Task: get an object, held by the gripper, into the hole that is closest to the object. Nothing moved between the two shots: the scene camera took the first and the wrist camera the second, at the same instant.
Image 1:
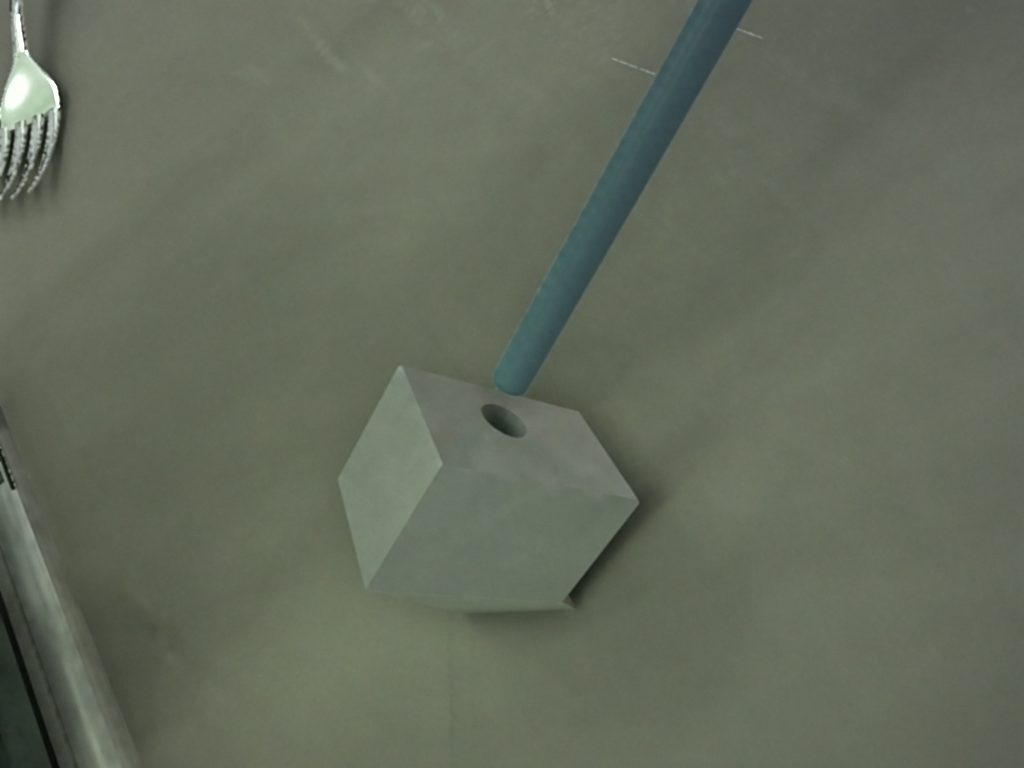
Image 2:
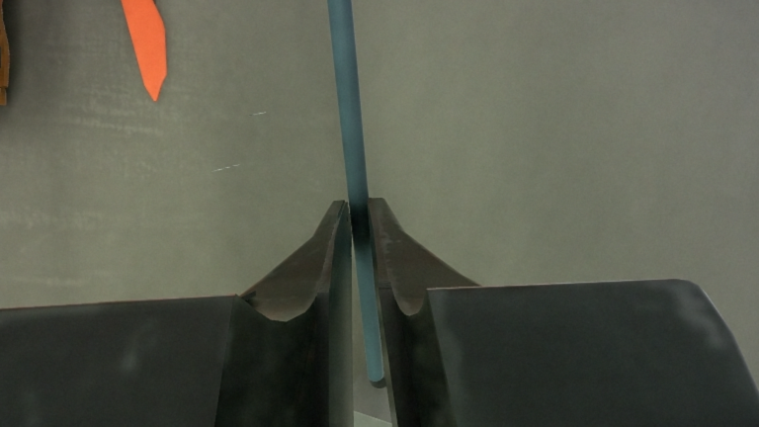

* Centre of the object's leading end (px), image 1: (506, 387)
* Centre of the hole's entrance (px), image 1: (504, 420)
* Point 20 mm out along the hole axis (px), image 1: (563, 326)
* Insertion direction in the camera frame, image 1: [-0.49, 0.78, 0.39]
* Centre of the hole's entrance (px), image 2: (379, 379)
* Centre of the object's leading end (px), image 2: (375, 375)
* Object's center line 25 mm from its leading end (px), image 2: (372, 339)
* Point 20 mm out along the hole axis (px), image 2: (377, 349)
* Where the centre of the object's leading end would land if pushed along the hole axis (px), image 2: (376, 384)
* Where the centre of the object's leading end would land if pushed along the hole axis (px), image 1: (489, 415)
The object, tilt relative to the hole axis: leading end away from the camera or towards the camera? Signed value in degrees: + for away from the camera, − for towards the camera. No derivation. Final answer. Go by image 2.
4
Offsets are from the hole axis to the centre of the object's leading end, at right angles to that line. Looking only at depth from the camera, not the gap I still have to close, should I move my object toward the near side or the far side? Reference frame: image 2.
Toward the far side.
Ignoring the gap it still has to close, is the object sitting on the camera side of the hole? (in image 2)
Yes
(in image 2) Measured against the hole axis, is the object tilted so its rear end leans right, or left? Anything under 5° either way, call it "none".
none
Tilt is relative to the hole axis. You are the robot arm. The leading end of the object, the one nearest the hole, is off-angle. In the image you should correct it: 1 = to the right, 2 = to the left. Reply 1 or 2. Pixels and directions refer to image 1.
2
